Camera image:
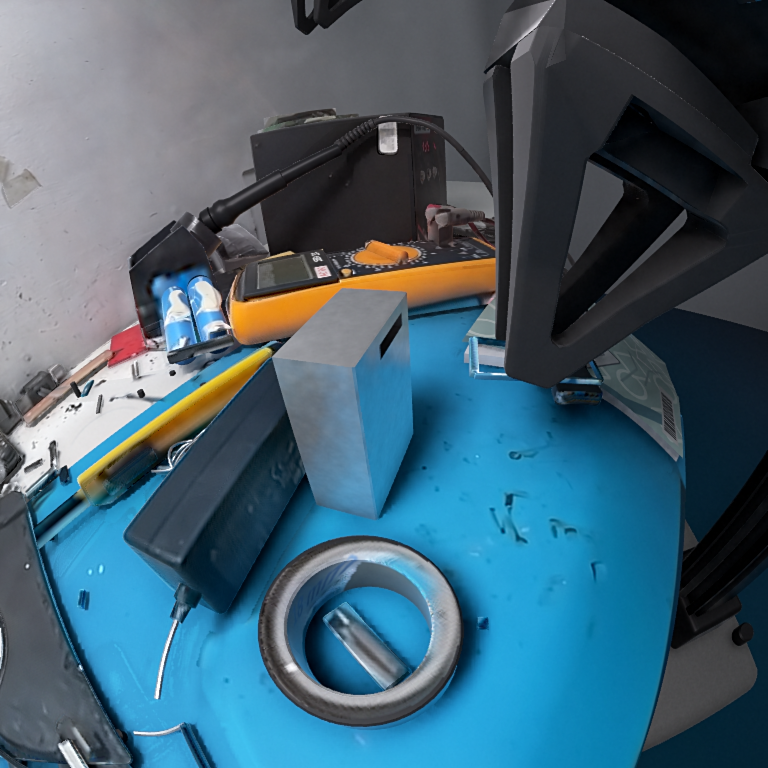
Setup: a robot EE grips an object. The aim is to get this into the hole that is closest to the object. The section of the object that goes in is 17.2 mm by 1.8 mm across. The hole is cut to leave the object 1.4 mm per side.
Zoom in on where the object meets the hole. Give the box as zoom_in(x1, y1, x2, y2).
zoom_in(330, 120, 660, 450)
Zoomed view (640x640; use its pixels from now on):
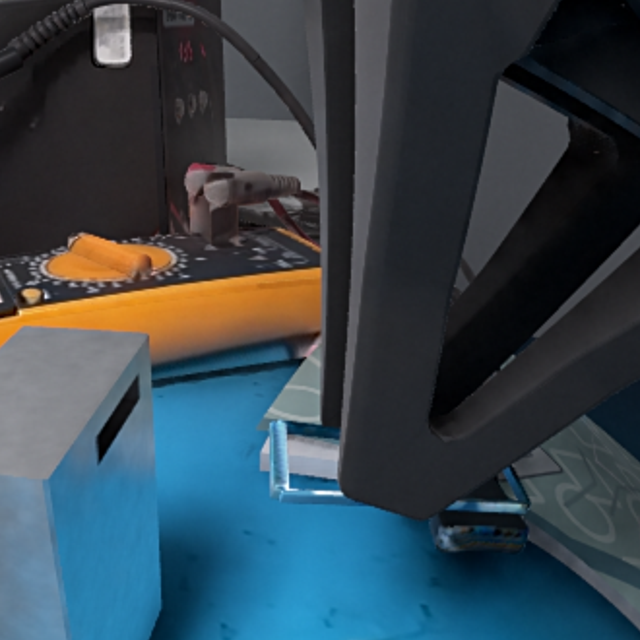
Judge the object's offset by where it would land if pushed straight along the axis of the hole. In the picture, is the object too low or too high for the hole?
It's too low in the picture.
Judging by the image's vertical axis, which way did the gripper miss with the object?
Down
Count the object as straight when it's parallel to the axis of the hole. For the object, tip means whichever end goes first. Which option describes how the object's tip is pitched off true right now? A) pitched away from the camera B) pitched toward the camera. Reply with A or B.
B
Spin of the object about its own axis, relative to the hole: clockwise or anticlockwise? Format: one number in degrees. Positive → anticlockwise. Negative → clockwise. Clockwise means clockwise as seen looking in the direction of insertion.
+6.9
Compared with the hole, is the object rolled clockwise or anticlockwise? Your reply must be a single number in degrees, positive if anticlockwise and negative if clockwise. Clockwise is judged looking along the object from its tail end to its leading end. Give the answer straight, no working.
+6.9
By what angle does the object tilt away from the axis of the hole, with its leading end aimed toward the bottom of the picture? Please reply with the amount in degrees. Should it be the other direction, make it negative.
-1.1
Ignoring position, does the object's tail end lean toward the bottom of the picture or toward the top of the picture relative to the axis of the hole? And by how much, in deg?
Down, 1.1°
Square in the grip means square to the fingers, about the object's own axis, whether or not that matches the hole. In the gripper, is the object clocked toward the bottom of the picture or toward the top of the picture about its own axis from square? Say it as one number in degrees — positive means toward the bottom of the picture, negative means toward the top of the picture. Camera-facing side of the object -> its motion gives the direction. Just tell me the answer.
+7.9
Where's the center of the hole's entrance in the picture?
[119, 416]
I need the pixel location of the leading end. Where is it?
[270, 457]
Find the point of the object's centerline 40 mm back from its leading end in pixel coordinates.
[521, 496]
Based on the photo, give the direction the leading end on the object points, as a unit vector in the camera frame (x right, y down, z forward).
[-0.99, -0.13, 0.08]
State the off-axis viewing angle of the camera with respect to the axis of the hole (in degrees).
72.6°
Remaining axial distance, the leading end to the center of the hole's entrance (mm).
23.9 mm
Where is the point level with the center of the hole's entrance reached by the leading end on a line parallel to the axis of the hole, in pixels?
[112, 438]
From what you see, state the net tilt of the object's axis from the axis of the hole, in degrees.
13.0°
